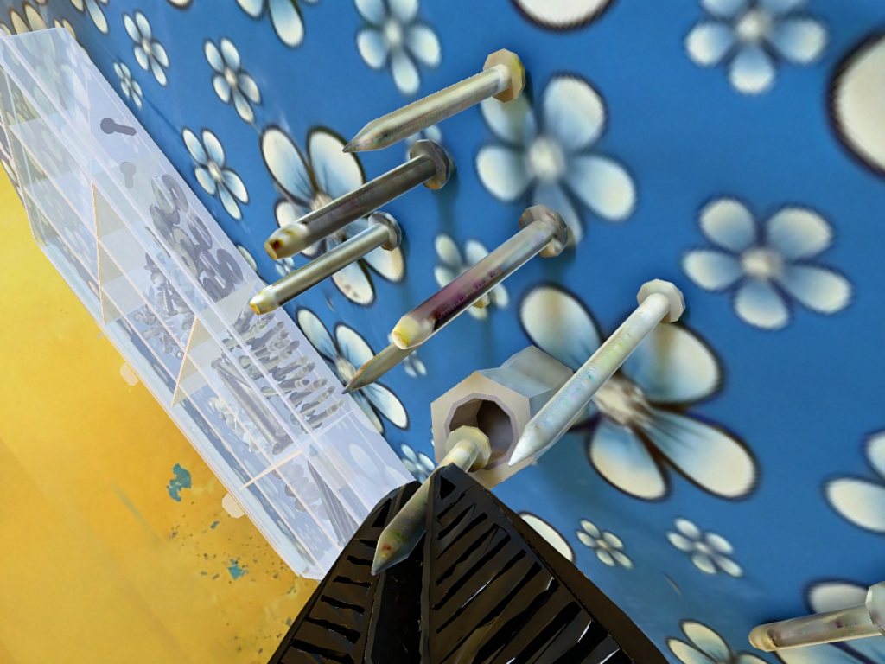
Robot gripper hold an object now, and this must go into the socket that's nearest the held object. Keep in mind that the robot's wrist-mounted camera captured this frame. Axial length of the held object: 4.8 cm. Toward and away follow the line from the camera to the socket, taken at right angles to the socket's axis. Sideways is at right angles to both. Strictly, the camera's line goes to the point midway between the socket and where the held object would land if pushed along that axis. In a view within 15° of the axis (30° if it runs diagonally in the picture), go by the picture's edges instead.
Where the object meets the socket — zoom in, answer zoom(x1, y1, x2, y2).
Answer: zoom(380, 360, 560, 540)
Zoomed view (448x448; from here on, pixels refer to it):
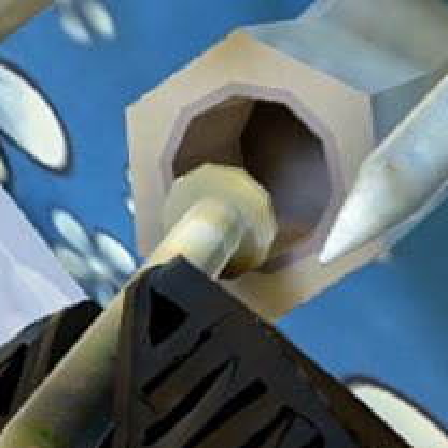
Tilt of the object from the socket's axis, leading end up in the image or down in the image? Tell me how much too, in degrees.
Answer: Up, 9.6°
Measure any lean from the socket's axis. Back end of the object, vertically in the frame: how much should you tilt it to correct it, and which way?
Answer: 9.6°, up
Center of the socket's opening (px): (250, 177)
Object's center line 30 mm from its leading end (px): (105, 369)
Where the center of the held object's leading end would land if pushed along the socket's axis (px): (230, 210)
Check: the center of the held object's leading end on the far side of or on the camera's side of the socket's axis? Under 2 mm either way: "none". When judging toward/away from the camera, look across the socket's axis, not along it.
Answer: Far side
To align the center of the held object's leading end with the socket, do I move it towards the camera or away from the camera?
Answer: Towards
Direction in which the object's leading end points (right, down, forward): [0.29, -0.13, 0.95]
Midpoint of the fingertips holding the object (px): (142, 305)
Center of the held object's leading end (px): (225, 212)
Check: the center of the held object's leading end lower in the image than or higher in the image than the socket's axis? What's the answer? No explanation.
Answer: Lower
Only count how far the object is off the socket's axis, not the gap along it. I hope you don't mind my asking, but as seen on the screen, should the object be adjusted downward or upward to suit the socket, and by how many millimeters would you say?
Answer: Upward, 2 mm
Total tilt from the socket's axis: 9.6°
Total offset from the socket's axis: 3 mm
